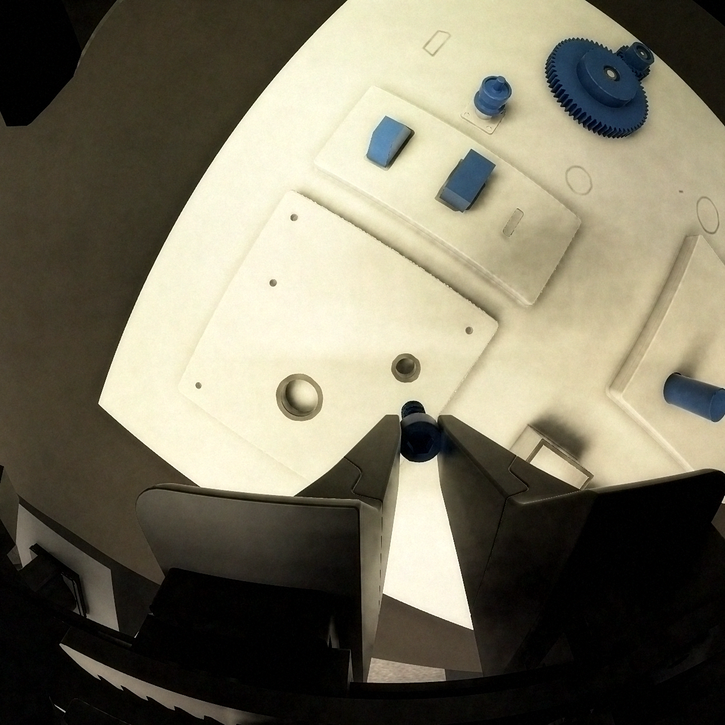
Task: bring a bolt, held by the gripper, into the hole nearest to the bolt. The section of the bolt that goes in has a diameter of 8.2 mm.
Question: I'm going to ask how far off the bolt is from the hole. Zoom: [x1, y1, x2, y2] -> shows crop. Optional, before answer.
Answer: [370, 340, 490, 460]
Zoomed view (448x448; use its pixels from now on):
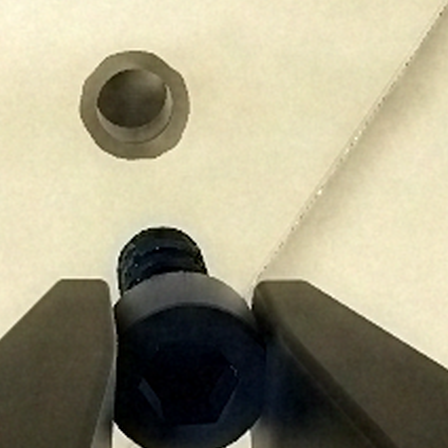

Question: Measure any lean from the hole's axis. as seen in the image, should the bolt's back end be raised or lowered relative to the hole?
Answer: it should be raised.

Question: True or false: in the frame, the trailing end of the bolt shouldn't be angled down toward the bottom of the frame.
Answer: True

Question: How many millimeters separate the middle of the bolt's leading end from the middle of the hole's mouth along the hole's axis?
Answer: Hard to tell from nearly end-on: roughly 26 to 43 mm. A side view would settle it.
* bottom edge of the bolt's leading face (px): (158, 307)
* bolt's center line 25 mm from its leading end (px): (184, 367)
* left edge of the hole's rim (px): (96, 106)
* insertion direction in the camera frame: [0.06, -0.16, 0.99]
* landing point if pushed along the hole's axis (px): (140, 187)
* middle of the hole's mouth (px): (134, 106)
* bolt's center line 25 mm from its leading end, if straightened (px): (181, 358)
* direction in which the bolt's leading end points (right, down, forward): [0.05, -0.19, 0.98]
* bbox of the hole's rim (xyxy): [96, 68, 172, 143]

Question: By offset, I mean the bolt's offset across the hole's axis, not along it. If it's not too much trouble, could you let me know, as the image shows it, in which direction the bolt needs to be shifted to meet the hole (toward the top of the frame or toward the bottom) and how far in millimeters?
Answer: Toward the top of the frame, 10 mm

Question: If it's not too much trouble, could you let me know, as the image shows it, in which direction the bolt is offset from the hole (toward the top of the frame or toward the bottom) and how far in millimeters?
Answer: Toward the bottom of the frame, 10 mm
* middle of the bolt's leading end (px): (159, 266)
